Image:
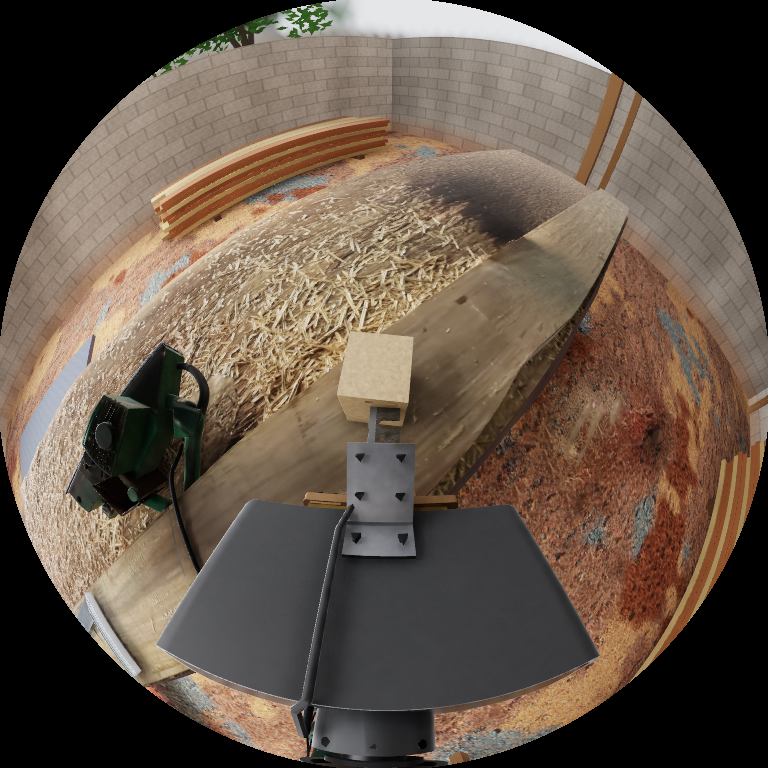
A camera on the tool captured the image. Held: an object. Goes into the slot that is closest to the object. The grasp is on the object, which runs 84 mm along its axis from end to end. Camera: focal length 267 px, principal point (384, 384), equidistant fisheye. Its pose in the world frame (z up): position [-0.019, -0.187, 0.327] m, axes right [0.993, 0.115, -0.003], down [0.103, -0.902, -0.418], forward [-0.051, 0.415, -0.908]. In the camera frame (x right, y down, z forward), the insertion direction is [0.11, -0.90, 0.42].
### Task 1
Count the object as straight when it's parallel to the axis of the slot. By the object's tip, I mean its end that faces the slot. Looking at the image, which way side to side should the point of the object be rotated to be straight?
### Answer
Right
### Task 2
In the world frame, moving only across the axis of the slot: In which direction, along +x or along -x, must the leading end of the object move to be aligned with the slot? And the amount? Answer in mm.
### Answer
-x, 3 mm
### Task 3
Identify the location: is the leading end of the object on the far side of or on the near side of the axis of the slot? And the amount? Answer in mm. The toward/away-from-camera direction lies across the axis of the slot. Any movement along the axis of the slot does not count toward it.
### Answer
Can't tell exactly from this view: somewhere between 2 mm to the near side and 8 mm to the far side. A closer look or another angle would help.
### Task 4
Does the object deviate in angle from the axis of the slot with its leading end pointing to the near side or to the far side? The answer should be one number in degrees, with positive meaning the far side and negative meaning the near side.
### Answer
3
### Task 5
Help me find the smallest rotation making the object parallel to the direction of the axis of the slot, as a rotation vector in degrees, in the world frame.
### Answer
[3, 0, -4]
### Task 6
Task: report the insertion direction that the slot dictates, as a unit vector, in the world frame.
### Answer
[0.00, 1.00, 0.00]
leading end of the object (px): (385, 407)
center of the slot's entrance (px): (381, 403)
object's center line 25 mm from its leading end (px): (383, 437)
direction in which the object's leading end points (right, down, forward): [0.05, -0.89, 0.46]
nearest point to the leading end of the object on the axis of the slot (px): (380, 406)
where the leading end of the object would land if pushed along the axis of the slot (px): (385, 404)
